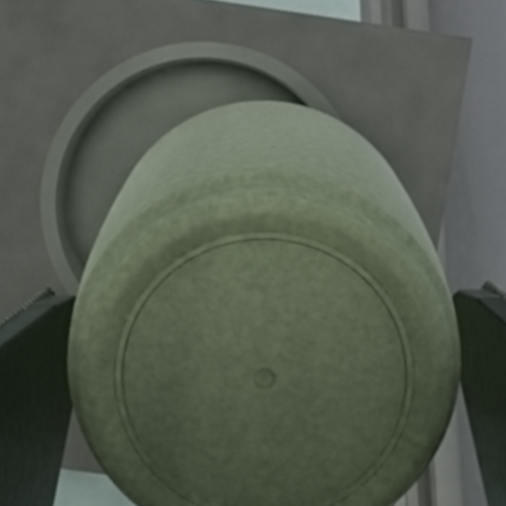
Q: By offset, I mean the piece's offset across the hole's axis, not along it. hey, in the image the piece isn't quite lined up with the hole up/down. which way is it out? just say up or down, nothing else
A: down
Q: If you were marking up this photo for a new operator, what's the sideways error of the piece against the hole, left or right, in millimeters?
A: Right, 16.6 mm
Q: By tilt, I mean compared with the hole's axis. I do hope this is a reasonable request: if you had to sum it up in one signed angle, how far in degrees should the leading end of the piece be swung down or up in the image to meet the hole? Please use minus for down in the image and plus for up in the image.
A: -2°
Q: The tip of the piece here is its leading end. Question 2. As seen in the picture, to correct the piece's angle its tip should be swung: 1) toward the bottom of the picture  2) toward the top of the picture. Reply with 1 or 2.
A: 1
